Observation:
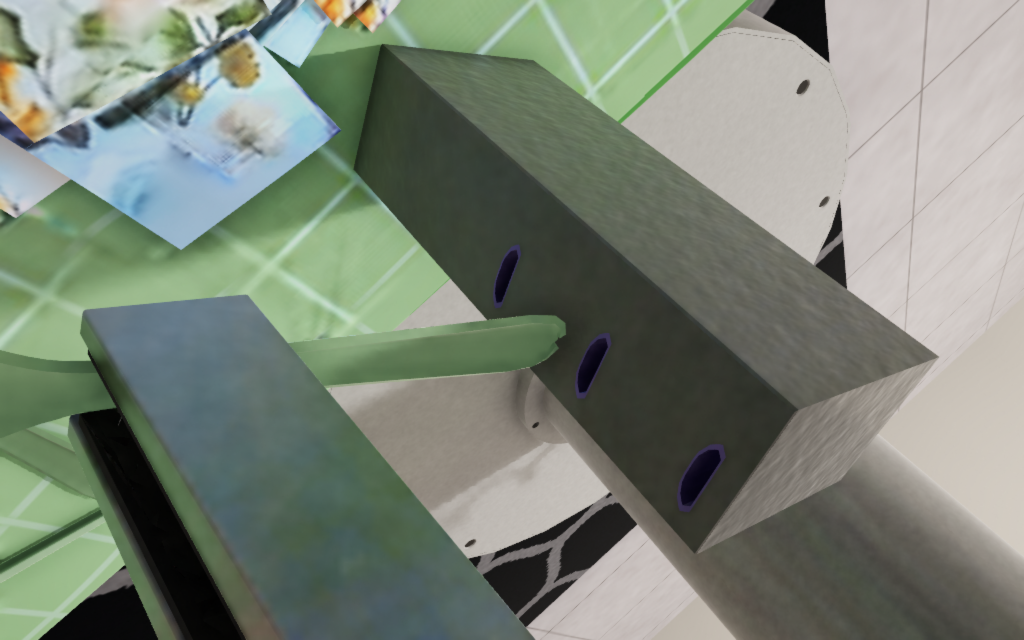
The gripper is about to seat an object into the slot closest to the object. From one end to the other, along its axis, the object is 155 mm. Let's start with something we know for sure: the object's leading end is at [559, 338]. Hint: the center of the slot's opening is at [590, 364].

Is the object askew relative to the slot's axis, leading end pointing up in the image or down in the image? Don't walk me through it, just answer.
down
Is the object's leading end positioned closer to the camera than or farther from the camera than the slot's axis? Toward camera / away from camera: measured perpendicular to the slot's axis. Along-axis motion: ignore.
closer
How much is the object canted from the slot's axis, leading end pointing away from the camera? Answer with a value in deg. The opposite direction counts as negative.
3
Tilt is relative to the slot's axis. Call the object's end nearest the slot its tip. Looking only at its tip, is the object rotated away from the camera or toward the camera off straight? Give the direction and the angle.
Away from the camera, 3°
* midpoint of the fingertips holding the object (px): [162, 367]
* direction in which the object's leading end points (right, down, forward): [0.75, -0.06, 0.66]
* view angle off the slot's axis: 46°
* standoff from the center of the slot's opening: 9 mm
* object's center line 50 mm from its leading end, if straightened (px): [352, 378]
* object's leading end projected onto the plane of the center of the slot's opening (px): [588, 332]
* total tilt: 5°
